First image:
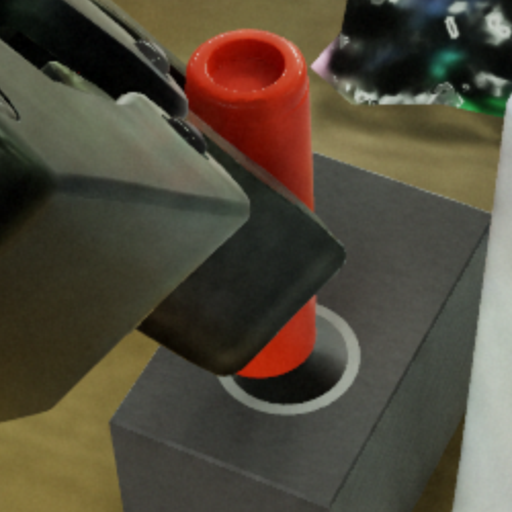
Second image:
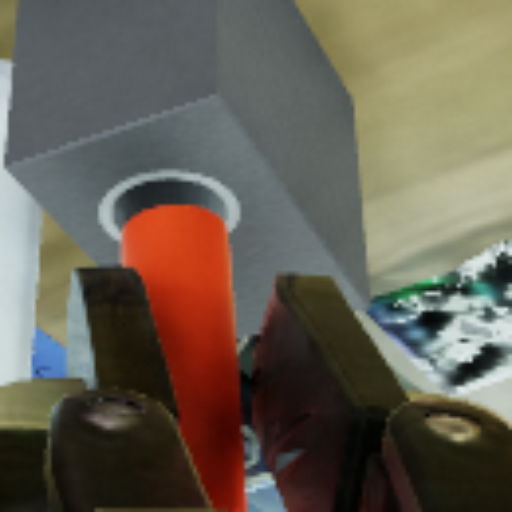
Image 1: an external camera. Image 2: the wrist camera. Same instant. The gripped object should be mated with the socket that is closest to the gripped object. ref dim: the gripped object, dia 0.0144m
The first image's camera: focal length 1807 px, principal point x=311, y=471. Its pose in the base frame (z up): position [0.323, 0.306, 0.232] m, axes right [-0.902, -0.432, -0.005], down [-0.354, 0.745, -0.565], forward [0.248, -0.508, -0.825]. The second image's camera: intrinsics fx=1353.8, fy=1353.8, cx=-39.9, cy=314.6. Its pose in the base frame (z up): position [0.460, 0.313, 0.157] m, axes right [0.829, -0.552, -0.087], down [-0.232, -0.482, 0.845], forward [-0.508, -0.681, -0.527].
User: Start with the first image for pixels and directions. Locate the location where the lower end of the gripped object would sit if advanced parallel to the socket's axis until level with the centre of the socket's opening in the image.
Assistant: x=262, y=365

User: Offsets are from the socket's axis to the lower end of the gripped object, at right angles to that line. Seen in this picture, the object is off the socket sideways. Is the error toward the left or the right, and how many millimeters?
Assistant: Toward the left, 3.4 mm

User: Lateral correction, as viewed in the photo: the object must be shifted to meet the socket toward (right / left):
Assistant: Right

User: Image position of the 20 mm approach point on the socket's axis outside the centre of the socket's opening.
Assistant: x=284, y=255

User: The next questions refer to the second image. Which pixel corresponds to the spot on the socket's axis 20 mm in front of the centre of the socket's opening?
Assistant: x=167, y=335

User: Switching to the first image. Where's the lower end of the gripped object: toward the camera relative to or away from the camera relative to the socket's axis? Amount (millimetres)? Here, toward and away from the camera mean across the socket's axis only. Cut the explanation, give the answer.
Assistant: Toward, 1.5 mm

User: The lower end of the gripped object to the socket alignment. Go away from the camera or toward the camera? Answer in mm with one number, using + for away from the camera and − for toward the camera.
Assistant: 1.5

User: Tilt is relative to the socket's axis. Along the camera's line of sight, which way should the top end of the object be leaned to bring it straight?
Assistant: Toward the camera

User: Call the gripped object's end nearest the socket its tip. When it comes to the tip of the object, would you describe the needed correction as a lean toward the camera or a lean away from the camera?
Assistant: Away

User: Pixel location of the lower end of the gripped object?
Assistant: x=260, y=336

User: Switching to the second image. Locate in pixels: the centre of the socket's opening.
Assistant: x=168, y=214

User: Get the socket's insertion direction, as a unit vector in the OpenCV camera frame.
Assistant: [0.09, -0.85, 0.53]

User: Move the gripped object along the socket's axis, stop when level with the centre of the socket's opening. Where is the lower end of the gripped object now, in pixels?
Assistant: x=174, y=198

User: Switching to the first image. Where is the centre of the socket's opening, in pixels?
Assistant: x=287, y=355

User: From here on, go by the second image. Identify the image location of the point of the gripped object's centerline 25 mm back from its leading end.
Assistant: x=182, y=398

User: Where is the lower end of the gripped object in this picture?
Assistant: x=173, y=234

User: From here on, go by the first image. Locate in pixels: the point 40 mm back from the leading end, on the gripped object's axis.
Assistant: x=248, y=99
